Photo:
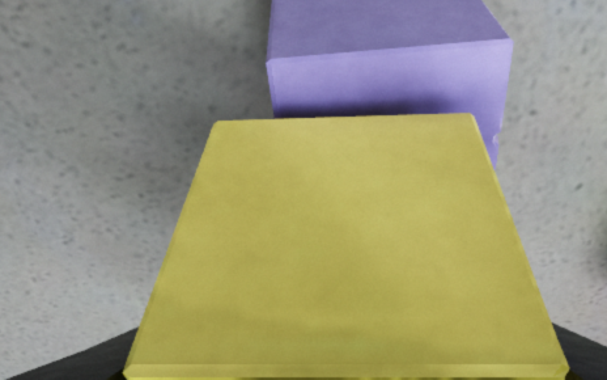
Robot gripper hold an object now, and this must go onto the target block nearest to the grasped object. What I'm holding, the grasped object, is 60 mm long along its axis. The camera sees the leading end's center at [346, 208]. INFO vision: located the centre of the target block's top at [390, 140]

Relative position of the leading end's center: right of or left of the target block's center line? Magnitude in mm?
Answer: left, 13.5 mm
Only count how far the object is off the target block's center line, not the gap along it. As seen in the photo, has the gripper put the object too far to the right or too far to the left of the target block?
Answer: It has put it too far to the left.
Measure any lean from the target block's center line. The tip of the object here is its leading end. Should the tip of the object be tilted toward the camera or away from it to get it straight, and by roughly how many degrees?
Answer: Toward the camera, 2°
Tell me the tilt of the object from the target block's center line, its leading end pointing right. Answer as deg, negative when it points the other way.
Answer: +4
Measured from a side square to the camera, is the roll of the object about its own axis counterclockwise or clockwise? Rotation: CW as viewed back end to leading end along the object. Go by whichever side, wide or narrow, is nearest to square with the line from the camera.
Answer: counterclockwise
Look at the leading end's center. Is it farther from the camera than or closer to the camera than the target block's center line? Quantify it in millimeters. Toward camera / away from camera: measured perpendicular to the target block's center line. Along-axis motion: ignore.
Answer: farther, 11.6 mm
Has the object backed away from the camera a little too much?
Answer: Yes
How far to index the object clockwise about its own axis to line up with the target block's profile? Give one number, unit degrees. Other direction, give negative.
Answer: -1
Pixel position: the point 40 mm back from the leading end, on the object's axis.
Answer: [346, 359]
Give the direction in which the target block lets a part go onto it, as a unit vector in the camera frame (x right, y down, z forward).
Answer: [-0.04, -0.56, 0.83]
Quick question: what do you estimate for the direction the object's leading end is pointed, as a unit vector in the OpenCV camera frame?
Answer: [0.04, -0.54, 0.84]
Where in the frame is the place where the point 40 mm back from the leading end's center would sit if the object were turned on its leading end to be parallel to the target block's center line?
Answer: [363, 361]
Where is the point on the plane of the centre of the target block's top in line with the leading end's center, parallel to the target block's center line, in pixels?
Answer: [343, 184]
